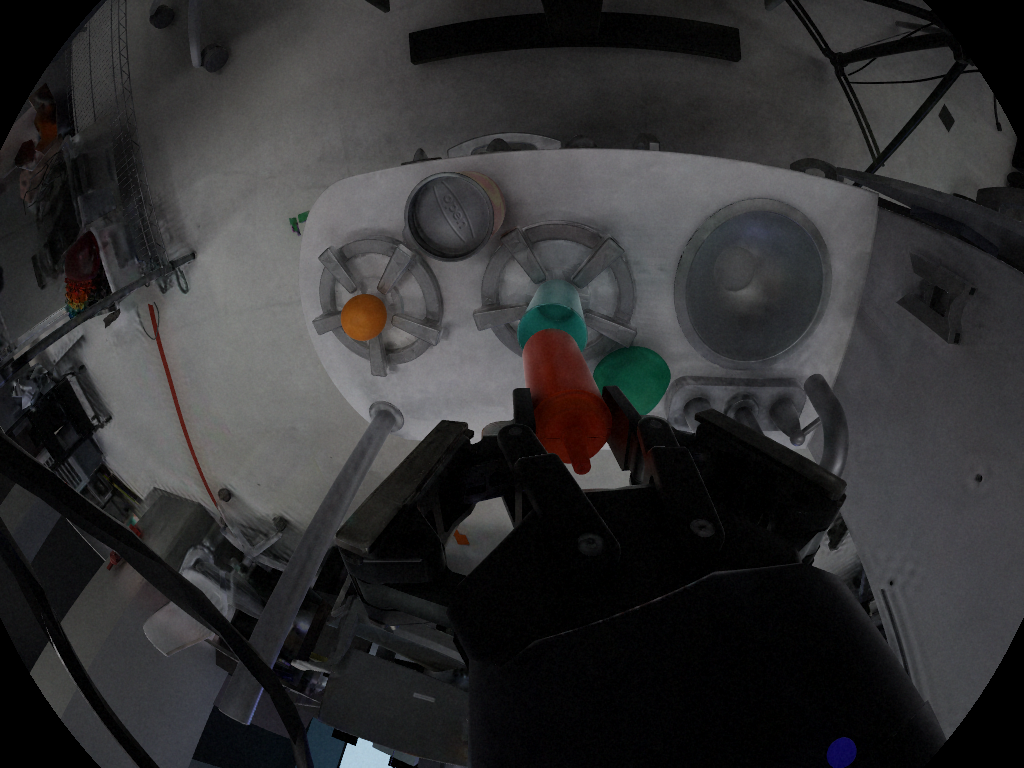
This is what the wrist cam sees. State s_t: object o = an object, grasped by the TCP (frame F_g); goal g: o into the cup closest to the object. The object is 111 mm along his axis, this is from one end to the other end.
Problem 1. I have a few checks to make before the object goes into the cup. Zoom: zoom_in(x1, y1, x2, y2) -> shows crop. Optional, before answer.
zoom_in(300, 240, 650, 590)
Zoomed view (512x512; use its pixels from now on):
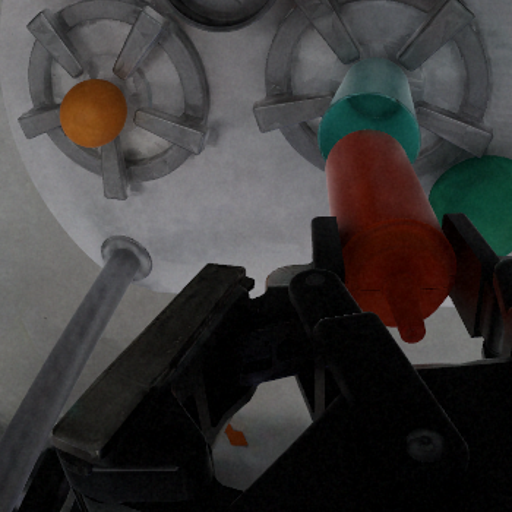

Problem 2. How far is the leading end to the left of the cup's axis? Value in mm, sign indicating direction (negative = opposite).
-1

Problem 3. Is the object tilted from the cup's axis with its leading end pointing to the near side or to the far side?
Far side

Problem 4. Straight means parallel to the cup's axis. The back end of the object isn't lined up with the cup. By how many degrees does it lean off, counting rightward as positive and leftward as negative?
+8°

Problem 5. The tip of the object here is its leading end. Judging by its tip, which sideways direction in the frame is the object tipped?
Left

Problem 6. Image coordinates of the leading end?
(366, 168)

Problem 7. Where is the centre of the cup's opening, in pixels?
(368, 140)

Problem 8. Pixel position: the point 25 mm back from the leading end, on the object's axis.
(373, 192)

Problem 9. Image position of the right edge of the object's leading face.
(407, 172)

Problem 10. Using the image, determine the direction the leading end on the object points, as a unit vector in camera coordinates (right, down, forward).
[-0.01, -0.42, 0.91]

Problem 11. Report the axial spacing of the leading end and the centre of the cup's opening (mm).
31 mm

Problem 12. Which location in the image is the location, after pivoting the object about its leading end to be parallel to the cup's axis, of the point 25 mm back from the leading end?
(362, 200)

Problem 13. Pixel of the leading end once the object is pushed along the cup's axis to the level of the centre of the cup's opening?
(371, 136)

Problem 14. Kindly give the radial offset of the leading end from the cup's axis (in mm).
2 mm
